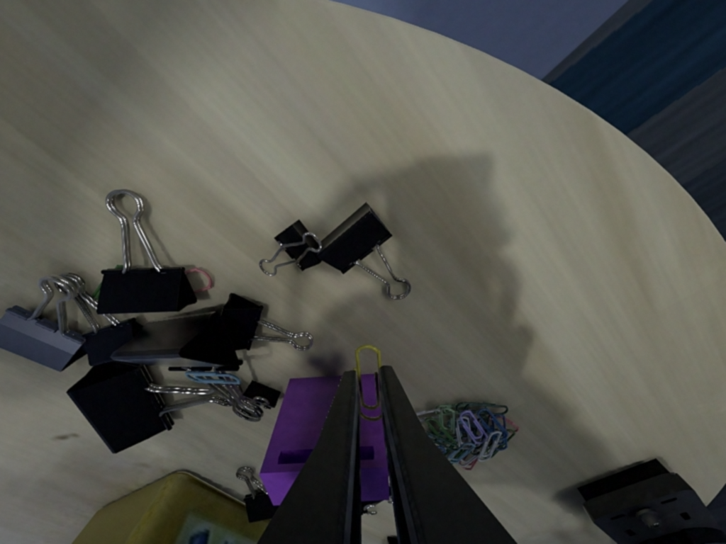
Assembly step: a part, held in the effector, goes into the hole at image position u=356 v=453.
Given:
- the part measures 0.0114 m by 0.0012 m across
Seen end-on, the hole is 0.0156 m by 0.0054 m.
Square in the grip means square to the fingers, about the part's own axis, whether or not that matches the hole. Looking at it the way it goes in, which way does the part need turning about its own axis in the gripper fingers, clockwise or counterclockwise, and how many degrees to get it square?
10° counterclockwise
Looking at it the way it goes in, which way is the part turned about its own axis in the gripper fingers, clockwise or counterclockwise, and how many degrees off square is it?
10° clockwise
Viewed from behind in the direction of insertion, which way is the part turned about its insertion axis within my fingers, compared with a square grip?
Clockwise
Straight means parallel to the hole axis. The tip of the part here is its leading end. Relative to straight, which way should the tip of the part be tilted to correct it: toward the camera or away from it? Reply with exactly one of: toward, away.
away
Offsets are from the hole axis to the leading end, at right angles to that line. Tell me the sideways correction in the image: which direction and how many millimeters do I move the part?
Left, 8.1 mm
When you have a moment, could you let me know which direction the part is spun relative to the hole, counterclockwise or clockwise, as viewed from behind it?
Clockwise
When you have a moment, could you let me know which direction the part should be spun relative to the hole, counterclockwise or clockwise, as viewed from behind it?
Counterclockwise
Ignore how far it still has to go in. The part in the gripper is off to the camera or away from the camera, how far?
Away from the camera, 5.5 mm.
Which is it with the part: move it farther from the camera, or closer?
Move it closer to the camera, 5.5 mm.
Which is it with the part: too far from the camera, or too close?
Too far from the camera, 5.5 mm.
